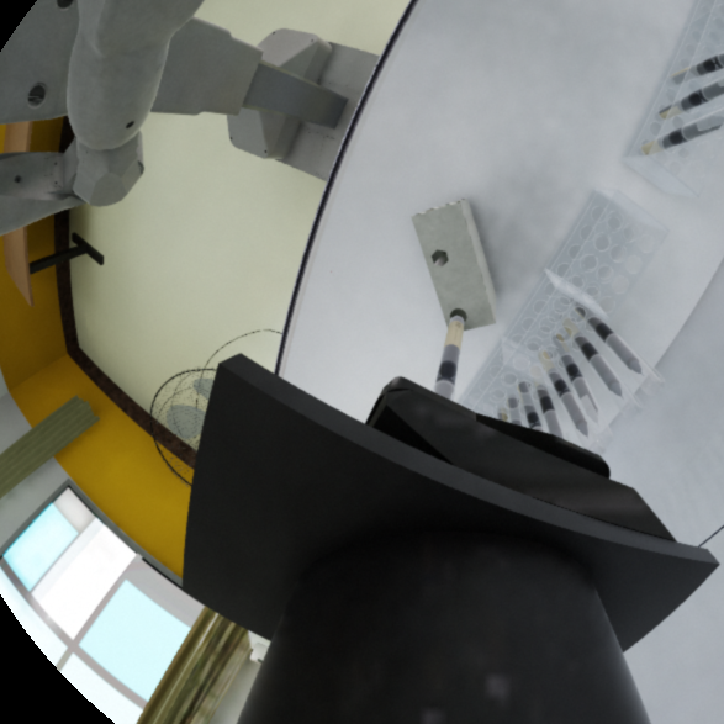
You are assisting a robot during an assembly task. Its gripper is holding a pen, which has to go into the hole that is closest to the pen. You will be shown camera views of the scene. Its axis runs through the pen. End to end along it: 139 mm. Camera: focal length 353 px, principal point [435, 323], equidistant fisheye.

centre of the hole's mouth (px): [458, 316]
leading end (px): [457, 320]
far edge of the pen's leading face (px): [455, 326]
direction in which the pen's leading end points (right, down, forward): [0.13, -0.42, 0.90]
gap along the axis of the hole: 0.2 cm
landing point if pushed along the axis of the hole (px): [457, 319]

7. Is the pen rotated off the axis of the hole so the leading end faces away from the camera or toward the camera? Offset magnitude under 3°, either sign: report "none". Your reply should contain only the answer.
none

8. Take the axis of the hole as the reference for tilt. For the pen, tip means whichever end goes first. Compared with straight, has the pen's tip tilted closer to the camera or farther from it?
Closer to the camera.

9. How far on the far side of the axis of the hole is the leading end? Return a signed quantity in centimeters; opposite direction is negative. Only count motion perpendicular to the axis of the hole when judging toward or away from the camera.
0.2
